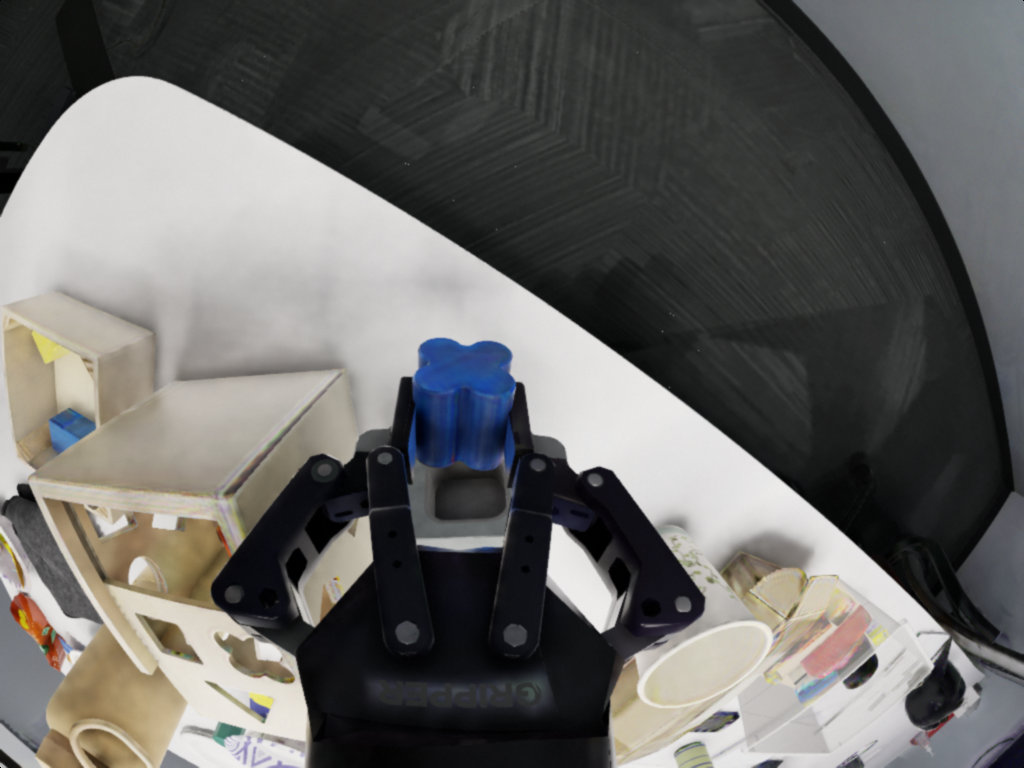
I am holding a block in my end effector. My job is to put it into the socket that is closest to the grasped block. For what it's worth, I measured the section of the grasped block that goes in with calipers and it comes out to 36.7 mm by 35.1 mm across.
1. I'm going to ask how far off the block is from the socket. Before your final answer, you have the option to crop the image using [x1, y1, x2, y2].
[310, 340, 580, 610]
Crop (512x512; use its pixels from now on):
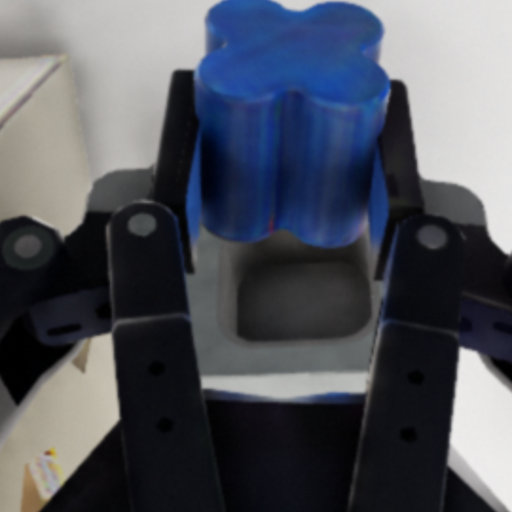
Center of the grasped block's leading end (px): (283, 189)
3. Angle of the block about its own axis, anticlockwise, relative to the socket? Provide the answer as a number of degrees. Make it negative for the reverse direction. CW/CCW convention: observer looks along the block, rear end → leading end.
-1
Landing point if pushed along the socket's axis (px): (297, 271)
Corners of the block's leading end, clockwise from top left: (209, 132), (361, 141), (368, 251), (194, 243)
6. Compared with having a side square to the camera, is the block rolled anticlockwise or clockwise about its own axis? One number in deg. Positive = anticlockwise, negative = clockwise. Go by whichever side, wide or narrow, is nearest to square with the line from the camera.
+1
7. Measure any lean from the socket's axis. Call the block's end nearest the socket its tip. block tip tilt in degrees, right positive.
-9
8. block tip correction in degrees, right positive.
9
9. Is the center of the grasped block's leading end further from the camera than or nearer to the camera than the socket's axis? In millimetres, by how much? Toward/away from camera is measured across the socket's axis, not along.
Further, 2.1 mm
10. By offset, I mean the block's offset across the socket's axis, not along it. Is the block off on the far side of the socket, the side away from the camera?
Yes
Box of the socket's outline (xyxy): [224, 220, 373, 341]
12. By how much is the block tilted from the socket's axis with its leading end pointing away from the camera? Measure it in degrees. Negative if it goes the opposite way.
-5
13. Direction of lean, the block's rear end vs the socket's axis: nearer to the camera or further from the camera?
Further
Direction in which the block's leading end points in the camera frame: [-0.12, 0.78, 0.61]
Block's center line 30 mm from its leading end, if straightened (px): (269, 95)
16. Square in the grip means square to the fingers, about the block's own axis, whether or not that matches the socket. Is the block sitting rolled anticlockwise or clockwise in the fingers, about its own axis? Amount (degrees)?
Clockwise, 1 degree
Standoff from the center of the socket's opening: 34.3 mm
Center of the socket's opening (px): (297, 278)
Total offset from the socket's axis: 2.2 mm
